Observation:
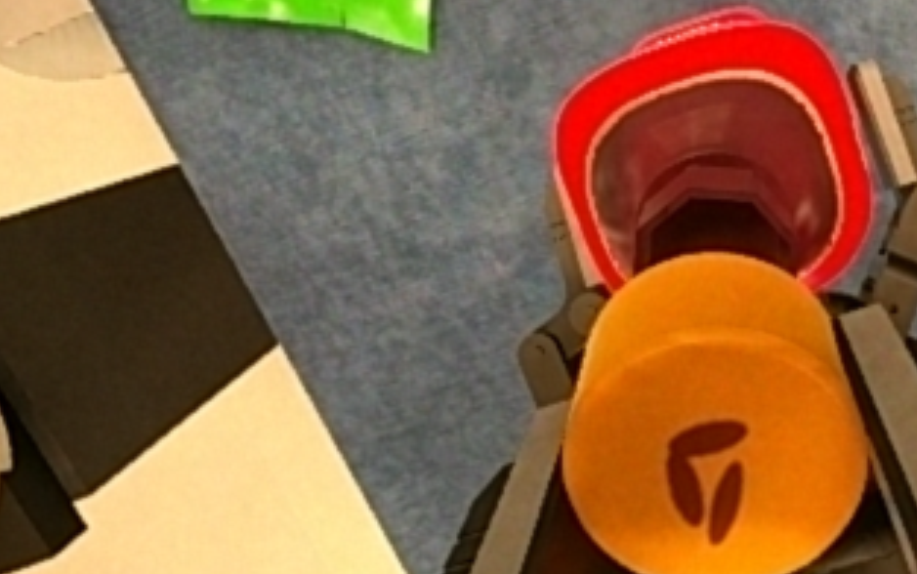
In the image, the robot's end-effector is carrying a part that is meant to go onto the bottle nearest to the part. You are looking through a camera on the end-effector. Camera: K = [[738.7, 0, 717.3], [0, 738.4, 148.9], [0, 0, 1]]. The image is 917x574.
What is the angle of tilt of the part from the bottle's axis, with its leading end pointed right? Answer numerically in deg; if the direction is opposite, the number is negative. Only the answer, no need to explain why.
-0.6

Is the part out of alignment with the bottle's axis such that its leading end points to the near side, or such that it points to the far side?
near side
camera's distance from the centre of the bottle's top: 10.7 cm
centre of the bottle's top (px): [715, 268]

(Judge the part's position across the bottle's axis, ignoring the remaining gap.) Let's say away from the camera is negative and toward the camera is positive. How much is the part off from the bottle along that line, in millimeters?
-5.5 mm

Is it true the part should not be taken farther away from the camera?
Yes
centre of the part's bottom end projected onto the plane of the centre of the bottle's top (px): [713, 305]
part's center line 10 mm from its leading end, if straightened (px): [713, 416]
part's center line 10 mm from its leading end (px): [714, 421]
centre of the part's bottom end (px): [713, 369]
